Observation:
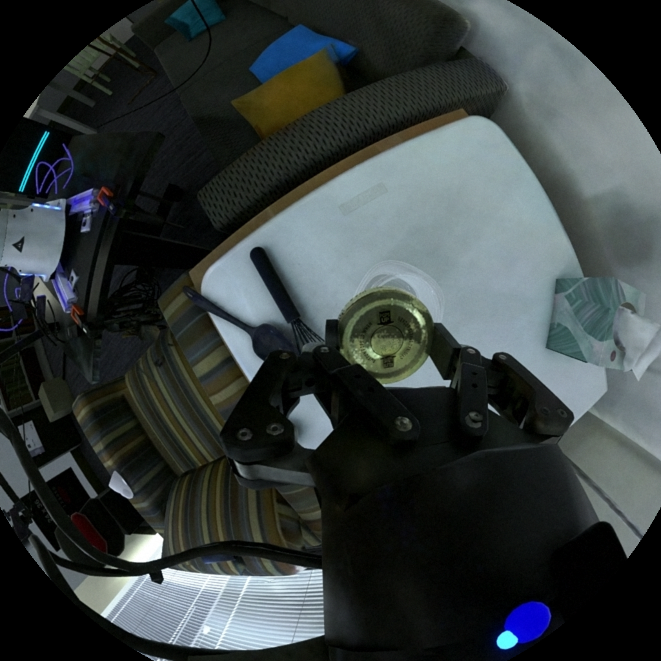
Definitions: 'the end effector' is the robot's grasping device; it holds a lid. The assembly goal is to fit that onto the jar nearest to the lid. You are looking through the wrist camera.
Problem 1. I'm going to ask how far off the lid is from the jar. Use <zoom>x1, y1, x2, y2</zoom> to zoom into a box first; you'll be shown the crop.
<zoom>250, 210, 460, 420</zoom>
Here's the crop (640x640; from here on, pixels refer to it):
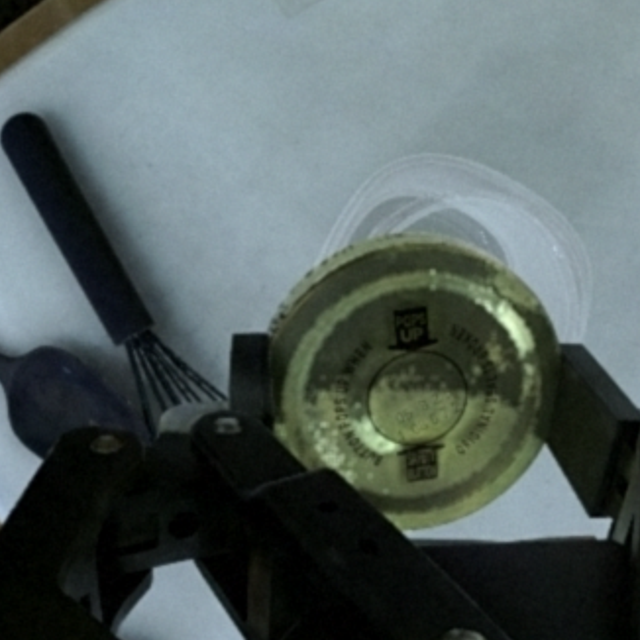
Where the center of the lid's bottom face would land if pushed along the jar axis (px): (400, 367)
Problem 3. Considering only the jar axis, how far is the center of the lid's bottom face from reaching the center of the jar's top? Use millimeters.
Unclear when looking along the axis: roughly 3 to 24 mm. A look from the side would settle it.
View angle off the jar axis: 10°
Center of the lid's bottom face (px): (406, 379)
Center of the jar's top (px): (471, 315)
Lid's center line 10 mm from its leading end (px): (416, 398)
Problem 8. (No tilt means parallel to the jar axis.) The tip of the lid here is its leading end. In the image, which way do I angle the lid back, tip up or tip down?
Tip down
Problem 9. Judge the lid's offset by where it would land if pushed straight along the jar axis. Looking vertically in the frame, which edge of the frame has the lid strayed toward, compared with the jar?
The bottom edge
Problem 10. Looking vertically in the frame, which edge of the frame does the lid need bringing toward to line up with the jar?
The top edge
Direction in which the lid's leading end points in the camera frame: [-0.01, -0.37, 0.93]
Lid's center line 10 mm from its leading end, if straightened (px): (409, 387)
